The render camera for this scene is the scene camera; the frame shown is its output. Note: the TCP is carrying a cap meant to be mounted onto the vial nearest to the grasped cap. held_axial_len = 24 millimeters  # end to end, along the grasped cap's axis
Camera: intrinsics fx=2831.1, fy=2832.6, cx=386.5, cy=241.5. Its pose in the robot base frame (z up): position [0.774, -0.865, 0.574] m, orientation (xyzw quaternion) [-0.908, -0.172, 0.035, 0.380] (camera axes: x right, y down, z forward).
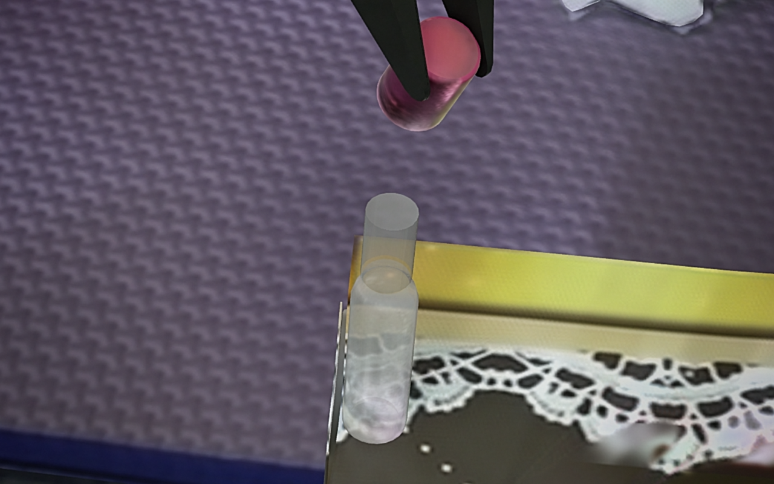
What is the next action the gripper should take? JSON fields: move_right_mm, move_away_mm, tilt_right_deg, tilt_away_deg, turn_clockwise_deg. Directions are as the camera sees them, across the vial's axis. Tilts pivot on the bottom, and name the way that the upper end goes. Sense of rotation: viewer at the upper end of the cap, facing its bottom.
{"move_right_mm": -2.0, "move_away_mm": -0.4, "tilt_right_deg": -16, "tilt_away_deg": 18, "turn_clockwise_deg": 0}
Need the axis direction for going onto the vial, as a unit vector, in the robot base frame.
[0.00, 0.00, -1.00]
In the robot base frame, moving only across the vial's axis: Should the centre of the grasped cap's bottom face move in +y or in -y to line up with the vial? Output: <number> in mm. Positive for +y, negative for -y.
-1.0
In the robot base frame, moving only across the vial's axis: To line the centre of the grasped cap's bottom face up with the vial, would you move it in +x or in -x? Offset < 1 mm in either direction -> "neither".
-x
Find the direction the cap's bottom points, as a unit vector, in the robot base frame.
[-0.34, 0.21, -0.92]
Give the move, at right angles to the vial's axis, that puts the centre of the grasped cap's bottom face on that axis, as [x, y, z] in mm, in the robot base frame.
[-1.8, -1.0, 0.0]
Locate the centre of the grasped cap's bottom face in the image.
(412, 97)
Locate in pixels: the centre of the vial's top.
(392, 211)
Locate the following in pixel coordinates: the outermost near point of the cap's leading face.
(405, 129)
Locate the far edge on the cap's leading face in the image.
(418, 66)
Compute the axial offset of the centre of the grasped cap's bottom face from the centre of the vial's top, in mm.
35.9
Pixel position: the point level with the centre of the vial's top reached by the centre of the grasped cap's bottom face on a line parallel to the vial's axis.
(400, 211)
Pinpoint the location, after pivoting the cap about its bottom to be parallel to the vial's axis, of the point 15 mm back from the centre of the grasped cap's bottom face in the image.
(417, 47)
